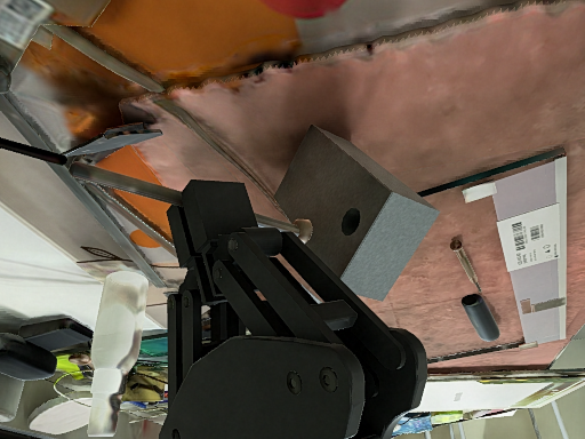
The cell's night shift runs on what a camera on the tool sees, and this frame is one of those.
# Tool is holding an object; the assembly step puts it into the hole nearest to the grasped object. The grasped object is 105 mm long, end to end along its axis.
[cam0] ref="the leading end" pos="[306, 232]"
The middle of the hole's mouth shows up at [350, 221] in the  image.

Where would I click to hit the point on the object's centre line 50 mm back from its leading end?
[169, 193]
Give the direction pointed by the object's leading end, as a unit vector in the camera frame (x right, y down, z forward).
[0.83, 0.25, 0.51]
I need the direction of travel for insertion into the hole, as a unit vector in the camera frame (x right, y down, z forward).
[0.83, 0.28, 0.48]
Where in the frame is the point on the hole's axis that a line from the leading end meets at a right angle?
[314, 208]
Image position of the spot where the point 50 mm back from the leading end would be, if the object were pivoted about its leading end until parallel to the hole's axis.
[169, 189]
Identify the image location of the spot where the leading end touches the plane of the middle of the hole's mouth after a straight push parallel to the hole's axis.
[343, 244]
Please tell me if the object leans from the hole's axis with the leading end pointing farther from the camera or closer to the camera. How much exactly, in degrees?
farther, 2 degrees
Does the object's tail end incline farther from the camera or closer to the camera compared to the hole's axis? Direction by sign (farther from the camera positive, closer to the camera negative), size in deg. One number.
-2
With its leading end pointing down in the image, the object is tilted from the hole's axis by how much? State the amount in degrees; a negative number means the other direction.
-1
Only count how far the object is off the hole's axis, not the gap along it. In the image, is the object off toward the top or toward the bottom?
Bottom
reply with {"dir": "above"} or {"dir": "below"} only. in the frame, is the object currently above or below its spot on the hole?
{"dir": "below"}
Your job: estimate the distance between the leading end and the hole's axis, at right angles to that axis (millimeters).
9 mm
